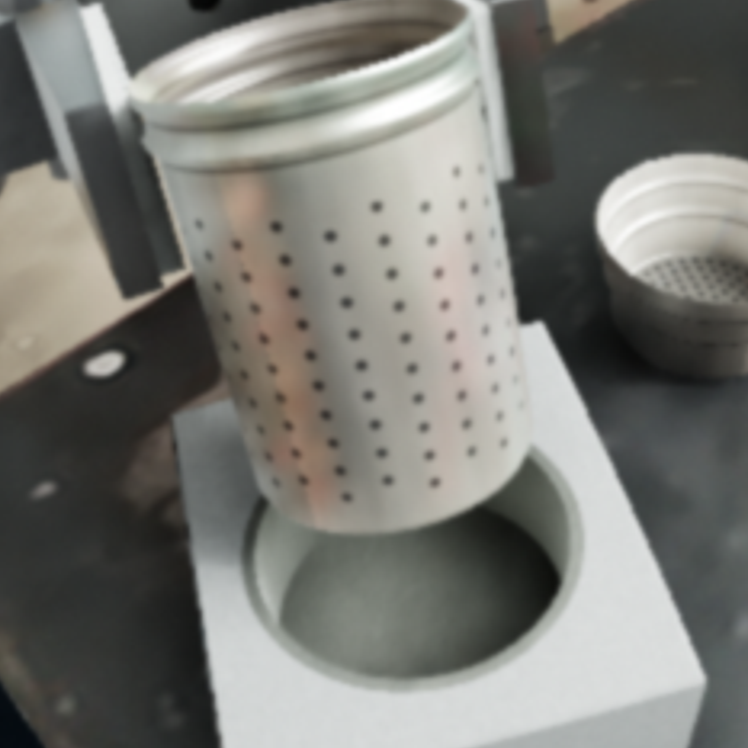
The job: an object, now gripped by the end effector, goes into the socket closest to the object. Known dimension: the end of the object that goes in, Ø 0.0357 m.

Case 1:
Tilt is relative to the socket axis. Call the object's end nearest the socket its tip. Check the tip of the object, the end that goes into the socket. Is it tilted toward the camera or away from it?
Toward the camera
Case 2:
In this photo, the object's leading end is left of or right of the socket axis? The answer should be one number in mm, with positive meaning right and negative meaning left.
0
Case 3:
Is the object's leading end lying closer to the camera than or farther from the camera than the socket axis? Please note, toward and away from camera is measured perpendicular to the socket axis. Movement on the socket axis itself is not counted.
Farther
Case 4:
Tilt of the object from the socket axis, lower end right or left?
Right
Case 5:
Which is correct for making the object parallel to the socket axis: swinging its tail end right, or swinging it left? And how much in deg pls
3° right
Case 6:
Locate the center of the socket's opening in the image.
(411, 539)
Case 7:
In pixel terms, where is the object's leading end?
(395, 453)
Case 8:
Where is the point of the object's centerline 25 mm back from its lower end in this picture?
(355, 278)
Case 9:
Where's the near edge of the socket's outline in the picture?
(430, 677)
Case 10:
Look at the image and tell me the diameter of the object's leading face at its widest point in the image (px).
275
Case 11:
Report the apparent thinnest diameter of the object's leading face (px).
154
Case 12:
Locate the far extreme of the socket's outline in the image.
(393, 422)
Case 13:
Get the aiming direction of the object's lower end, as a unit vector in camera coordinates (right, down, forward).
[0.27, 0.79, 0.54]
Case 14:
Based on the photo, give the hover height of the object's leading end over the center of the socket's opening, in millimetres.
8
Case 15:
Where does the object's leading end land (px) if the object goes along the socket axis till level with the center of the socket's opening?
(401, 493)
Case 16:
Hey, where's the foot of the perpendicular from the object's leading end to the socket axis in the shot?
(405, 499)
